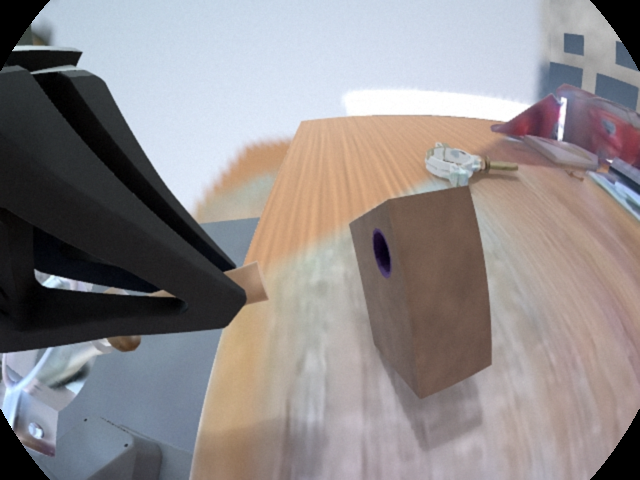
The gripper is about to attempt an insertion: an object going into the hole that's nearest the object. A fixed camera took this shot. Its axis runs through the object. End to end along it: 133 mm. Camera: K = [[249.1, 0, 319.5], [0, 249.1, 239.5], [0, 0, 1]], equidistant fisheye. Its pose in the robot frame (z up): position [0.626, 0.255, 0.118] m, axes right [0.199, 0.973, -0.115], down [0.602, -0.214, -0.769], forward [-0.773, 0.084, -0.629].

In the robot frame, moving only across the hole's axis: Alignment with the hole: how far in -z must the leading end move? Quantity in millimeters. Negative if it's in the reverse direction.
4.1
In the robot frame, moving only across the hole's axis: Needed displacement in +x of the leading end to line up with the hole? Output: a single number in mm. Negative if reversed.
-4.0
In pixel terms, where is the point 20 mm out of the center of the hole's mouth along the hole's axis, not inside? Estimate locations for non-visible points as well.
(321, 267)
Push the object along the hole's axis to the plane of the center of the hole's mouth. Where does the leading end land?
(387, 252)
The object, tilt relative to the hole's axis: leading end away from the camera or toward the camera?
away
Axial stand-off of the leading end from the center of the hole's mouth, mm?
37.5 mm
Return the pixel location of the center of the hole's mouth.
(381, 253)
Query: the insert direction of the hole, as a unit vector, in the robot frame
[0.00, 1.00, 0.00]
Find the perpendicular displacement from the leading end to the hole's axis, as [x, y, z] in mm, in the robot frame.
[-4.0, 0.0, -4.1]
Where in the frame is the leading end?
(263, 280)
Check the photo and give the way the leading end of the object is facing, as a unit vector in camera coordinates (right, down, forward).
[0.94, -0.29, 0.17]
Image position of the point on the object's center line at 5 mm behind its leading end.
(247, 285)
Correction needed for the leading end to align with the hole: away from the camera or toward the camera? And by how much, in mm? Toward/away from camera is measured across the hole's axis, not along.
away, 5.8 mm
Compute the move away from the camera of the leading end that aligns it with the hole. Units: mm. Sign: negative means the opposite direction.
5.8
